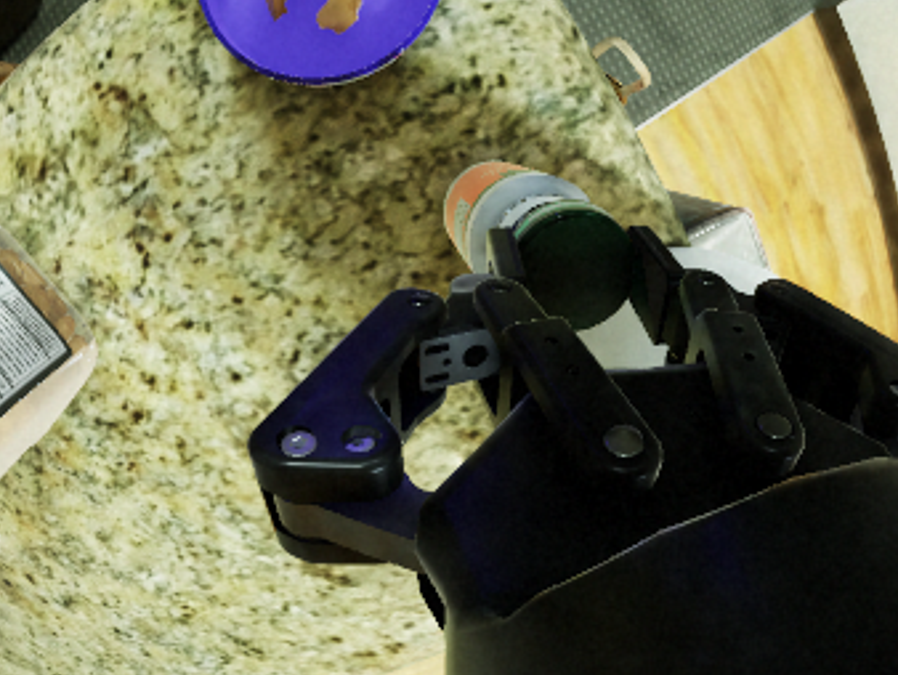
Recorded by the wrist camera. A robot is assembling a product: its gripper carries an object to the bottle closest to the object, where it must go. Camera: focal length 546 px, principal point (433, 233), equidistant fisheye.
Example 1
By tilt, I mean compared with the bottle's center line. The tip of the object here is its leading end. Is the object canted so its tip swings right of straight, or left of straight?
Right

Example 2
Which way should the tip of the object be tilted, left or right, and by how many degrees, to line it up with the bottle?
Left, 8 degrees

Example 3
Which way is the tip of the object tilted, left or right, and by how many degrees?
Right, 8 degrees

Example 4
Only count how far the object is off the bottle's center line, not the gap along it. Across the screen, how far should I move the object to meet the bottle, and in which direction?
1.7 mm to the left

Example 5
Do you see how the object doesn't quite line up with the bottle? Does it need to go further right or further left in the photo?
It needs to go further left.

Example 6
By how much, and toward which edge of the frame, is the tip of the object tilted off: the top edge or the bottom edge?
7° toward the top edge

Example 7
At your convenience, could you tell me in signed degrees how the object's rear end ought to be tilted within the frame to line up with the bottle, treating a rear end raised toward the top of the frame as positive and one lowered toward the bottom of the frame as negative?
+7°
